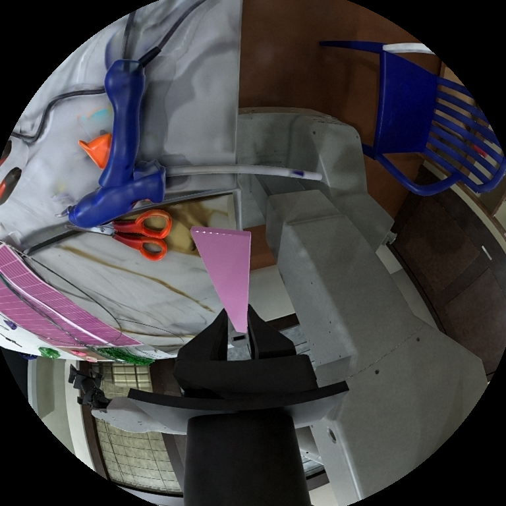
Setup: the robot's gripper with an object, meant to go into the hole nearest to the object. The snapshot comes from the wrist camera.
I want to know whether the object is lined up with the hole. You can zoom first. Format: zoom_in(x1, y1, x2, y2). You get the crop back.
zoom_in(180, 270, 280, 370)
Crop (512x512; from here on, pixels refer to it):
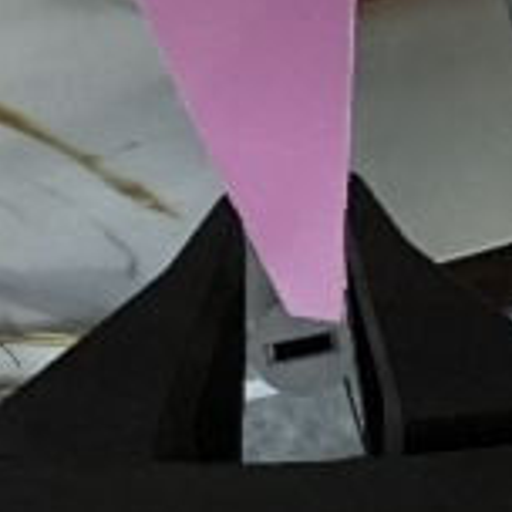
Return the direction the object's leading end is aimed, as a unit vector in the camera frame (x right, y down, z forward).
[-0.04, 0.49, 0.87]
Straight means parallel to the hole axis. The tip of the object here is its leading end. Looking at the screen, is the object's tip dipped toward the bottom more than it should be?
Yes
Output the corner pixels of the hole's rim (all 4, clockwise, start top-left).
(268, 345), (331, 332), (335, 351), (273, 364)
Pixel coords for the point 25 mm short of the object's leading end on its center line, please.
(313, 309)
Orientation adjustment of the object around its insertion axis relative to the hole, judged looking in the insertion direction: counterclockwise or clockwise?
counterclockwise
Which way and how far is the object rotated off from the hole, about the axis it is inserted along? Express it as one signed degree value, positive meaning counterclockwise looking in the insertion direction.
-21°
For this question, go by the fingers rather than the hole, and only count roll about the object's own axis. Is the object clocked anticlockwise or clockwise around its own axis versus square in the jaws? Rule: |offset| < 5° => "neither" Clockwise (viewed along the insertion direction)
Clockwise
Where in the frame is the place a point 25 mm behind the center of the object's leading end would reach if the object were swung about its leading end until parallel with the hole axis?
(315, 315)
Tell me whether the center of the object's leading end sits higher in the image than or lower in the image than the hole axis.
Higher
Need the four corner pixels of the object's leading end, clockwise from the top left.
(289, 309), (341, 317), (340, 322), (288, 314)
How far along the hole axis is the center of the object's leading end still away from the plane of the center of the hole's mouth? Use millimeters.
Unclear from nearly end-on: roughly 7 to 46 mm. A side view would settle it.
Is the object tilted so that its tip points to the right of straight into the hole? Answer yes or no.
yes
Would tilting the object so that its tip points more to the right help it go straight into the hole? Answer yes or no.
no
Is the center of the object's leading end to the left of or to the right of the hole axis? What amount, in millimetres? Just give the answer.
Right, 4.7 mm
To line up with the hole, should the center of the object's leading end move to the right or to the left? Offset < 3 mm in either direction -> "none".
Left
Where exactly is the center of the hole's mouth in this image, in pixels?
(302, 348)
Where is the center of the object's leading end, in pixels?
(315, 315)
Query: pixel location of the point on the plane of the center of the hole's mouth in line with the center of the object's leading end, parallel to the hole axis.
(314, 316)
